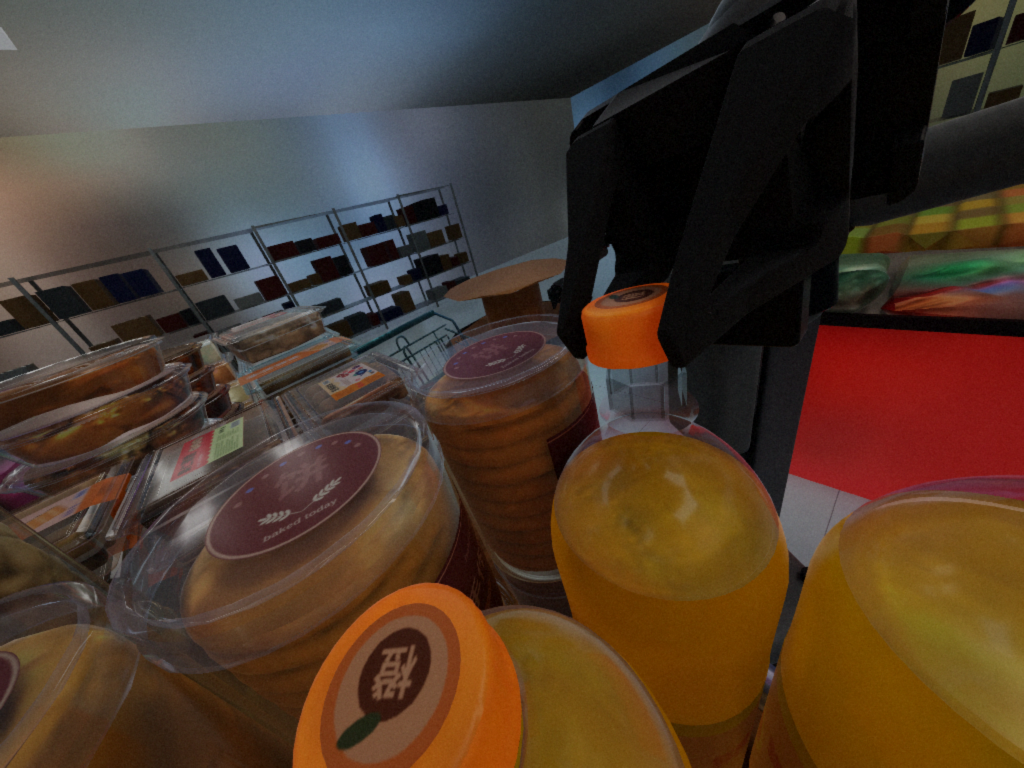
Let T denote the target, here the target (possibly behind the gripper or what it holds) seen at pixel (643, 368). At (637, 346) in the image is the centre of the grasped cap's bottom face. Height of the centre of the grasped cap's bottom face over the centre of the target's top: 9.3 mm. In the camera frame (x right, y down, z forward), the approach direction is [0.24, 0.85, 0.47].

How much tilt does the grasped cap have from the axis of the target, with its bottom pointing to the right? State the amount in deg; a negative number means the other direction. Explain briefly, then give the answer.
Bottom at (637, 346)
10 mm back along its center line: (633, 316)
If it were straight, that would be at (635, 317)
The difference has a component of 2.5 px to the left
At about 3.51 px/mm, that's 2.5 / 3.51 = 0.7 mm
Its rear end leans asin(0.7 / 10) = 4° that way, so its bottom points to the right
Answer: 4

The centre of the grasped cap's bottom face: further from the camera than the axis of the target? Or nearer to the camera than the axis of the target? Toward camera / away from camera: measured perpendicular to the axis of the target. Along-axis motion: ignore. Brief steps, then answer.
Bottom at (637, 346), target at (643, 368)
Gap along the axis ≈ 9.3 mm
Pushed straight on, it lands at (639, 372)
Its miss has a component of 3.1 px nearer to the camera
Scale that way ≈ 1.47 px/mm
Offset = 3.1 / 1.47 = 2.1 mm
Answer: nearer

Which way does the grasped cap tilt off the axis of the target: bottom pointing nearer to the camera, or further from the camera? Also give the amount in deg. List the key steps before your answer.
If it were straight, the grasped cap would be seen about 64° from end-on
It's seen about 68° from end-on
Its rear end leans 68 - 64 = 4° further from the camera, so its bottom points nearer to the camera
Answer: nearer, 4°
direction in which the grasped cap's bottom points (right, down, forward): [0.29, 0.87, 0.39]
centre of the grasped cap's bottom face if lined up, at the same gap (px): (642, 343)
